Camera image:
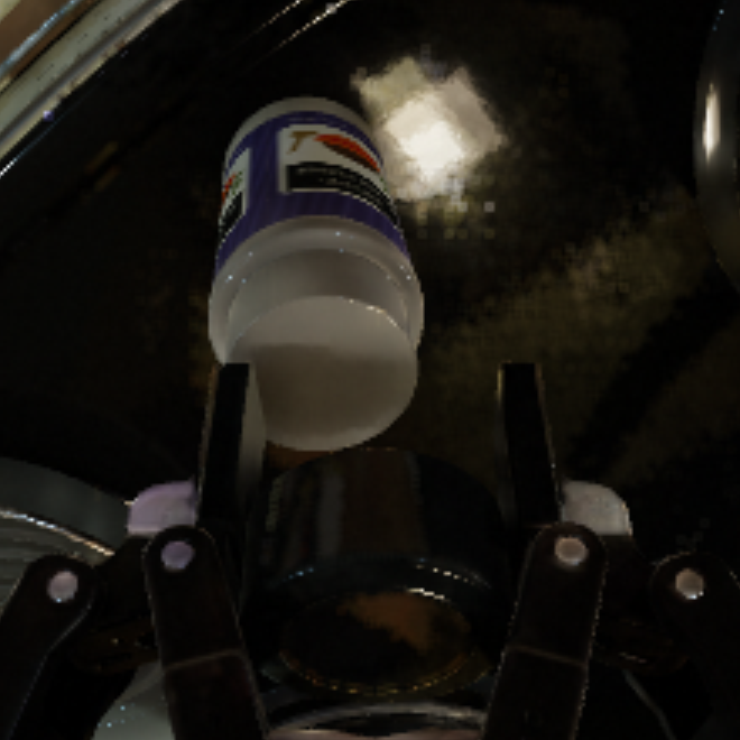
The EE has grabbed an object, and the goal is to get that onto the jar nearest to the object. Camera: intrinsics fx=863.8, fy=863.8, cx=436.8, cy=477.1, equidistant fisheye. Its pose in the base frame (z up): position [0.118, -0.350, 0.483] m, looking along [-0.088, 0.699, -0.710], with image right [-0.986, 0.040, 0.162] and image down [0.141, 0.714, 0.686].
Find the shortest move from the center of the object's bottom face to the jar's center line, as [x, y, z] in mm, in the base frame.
[5.9, -7.7, 0.0]
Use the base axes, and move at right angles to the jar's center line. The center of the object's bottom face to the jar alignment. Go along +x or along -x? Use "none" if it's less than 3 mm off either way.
+x
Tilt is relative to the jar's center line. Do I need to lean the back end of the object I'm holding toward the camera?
Yes.
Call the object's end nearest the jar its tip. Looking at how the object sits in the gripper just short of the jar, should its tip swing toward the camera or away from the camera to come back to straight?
Its tip should swing 3° away from the camera.
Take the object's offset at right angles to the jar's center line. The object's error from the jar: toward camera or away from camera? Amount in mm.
Away from camera, 7.6 mm.
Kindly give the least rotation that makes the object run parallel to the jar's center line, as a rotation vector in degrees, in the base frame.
[3, -6, 0]
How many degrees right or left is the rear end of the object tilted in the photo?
6° left.
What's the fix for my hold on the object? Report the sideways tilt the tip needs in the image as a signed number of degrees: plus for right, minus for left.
-6°
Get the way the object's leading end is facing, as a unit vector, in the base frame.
[-0.10, -0.06, -0.99]
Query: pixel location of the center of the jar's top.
(321, 379)
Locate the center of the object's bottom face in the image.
(375, 538)
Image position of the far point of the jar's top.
(331, 451)
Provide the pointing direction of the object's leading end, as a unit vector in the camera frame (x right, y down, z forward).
[-0.06, -0.74, 0.68]
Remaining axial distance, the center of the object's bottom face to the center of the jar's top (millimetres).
37.0 mm
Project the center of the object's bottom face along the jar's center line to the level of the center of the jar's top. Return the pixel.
(355, 404)
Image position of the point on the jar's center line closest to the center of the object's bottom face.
(335, 512)
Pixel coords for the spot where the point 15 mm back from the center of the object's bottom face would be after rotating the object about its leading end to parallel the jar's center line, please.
(385, 605)
